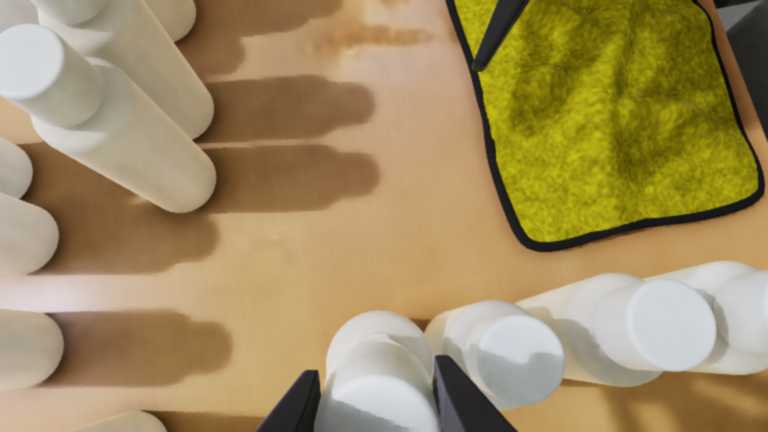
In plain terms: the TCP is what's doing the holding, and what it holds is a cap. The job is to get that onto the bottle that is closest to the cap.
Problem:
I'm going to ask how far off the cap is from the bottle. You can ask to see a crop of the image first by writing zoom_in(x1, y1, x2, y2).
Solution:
zoom_in(300, 282, 450, 432)
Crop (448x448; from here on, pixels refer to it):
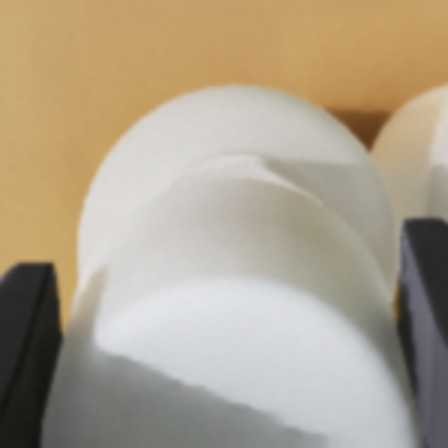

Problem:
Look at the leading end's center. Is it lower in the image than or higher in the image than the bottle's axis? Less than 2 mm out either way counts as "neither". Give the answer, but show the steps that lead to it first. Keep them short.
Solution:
Leading end at (232, 336), bottle at (237, 270)
Gap along the axis ≈ 25.5 mm
Pushed straight on, it lands at (234, 303)
Its miss has a component of 33.0 px down in the image
Scale that way ≈ 11.17 px/mm
Offset = 33.0 / 11.17 = 3.0 mm
So: lower

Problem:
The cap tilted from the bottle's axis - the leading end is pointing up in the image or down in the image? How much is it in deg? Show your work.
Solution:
Leading end at (232, 336)
10 mm back along its center line: (231, 390)
If it were straight, that would be at (230, 353)
The difference has a component of 37.9 px down in the image
At about 14.89 px/mm, that's 37.9 / 14.89 = 2.5 mm
Its tail end leans asin(2.5 / 10) = 14° that way, so its leading end points up in the image
So: 14 degrees up

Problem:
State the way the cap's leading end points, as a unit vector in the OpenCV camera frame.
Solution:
[-0.01, -0.04, 1.00]
